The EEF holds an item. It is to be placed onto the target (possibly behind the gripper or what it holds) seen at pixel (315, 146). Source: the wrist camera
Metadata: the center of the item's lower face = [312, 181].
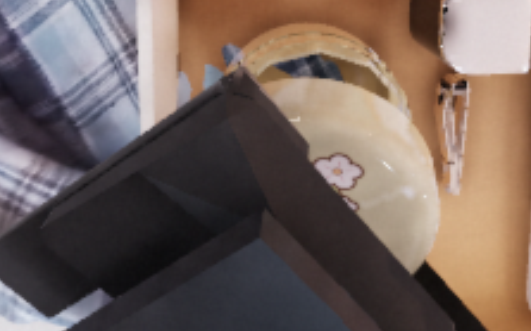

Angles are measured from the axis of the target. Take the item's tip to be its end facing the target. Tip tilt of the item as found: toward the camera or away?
As found, the tip is tilted 12° toward the camera.

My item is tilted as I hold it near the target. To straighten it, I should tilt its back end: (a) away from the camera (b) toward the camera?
b

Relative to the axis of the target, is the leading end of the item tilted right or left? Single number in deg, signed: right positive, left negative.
14

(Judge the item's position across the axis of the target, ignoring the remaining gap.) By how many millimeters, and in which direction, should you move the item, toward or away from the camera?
3 mm toward the camera

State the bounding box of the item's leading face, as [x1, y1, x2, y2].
[195, 77, 434, 266]

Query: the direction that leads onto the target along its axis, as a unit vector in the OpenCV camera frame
[-0.09, -0.22, 0.97]

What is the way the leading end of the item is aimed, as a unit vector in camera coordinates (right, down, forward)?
[0.10, -0.45, 0.89]

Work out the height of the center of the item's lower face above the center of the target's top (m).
0.019 m

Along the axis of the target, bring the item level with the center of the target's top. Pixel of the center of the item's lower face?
[307, 156]
